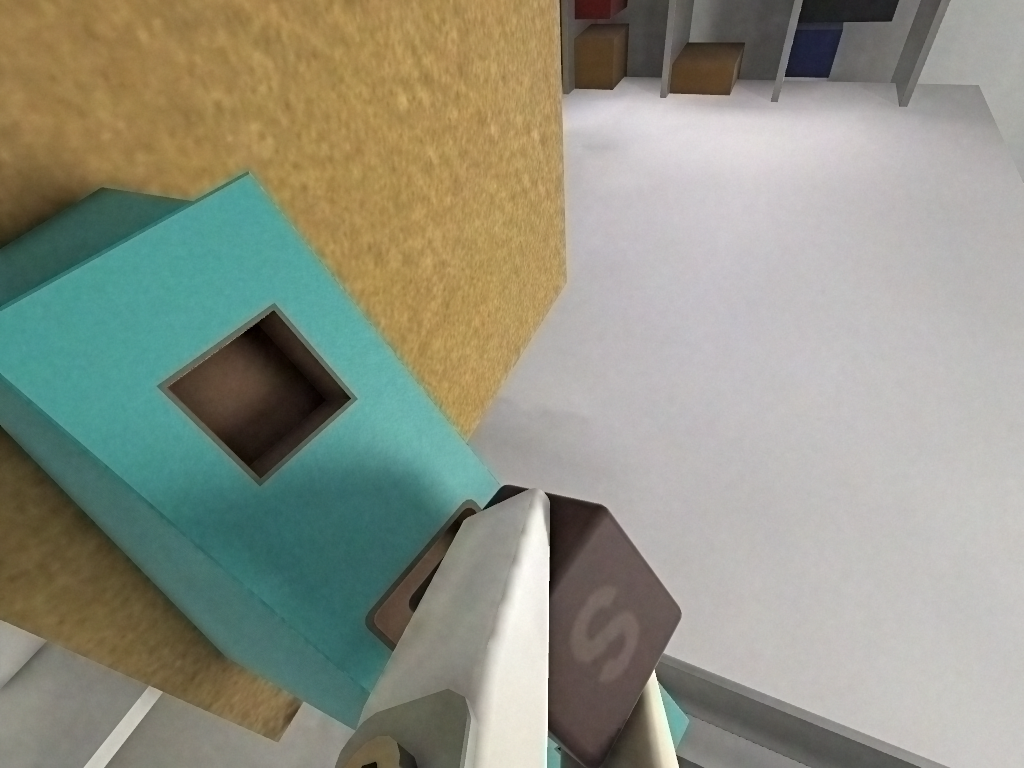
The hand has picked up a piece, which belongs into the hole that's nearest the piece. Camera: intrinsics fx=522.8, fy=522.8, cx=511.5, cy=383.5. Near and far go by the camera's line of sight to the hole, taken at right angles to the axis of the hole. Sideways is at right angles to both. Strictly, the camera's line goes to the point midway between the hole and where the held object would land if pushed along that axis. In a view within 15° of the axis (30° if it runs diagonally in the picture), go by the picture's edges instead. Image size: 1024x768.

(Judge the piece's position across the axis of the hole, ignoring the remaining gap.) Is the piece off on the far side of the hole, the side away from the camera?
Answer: No
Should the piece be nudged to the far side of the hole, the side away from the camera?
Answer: Yes
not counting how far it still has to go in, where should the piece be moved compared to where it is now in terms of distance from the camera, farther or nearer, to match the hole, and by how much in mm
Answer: farther, 7.0 mm
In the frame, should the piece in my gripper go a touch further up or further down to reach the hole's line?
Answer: down
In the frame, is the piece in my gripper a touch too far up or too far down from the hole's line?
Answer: up
